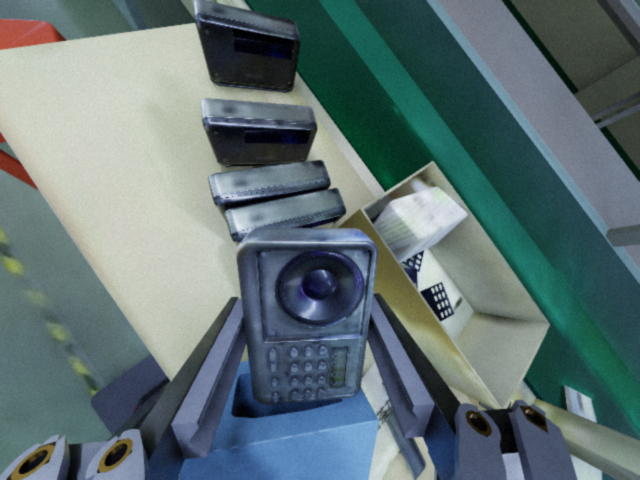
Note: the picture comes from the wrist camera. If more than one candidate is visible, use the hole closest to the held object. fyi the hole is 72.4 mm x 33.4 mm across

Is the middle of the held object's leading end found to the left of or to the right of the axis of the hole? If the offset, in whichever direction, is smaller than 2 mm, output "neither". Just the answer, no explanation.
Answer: right
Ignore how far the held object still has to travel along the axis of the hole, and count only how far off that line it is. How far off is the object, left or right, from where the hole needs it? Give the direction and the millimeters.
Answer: 12.1 mm right
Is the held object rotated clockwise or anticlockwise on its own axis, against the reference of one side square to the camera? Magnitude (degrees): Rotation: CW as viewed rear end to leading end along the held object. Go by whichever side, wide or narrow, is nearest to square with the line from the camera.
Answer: anticlockwise, 2 deg
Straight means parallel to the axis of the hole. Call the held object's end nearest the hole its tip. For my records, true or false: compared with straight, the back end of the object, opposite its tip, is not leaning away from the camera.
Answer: True
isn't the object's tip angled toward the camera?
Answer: no
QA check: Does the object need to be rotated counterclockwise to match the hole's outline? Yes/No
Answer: Yes
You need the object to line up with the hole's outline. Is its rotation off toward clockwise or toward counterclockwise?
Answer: It's off toward clockwise.
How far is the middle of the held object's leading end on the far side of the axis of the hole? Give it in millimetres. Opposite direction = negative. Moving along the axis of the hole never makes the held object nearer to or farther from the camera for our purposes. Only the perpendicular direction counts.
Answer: 1.4
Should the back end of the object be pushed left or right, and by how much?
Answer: Right, 6°
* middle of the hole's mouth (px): (289, 388)
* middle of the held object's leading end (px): (307, 381)
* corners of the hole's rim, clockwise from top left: (238, 374), (329, 366), (345, 404), (228, 422)
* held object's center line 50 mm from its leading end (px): (307, 324)
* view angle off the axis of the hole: 45 deg
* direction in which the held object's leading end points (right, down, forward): [-0.03, 0.95, 0.30]
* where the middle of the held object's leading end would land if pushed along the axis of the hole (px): (306, 389)
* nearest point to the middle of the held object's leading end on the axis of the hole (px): (290, 381)
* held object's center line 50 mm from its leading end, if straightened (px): (316, 315)
